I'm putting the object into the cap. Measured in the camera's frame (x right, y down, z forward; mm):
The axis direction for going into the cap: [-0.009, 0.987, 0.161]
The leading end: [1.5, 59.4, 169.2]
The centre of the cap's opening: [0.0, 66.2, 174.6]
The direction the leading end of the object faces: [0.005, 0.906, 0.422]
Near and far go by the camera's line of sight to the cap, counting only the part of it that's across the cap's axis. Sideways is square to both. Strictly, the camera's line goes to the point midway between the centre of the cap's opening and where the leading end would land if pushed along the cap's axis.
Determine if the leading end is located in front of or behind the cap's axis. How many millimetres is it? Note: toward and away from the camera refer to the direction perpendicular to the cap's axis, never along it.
in front, 4.2 mm

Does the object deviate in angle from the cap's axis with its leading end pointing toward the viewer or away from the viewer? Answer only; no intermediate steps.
away

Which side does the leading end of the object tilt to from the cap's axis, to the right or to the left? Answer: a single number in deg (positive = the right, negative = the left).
0.6

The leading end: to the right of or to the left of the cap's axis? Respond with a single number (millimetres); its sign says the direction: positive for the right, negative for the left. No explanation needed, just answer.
1.6
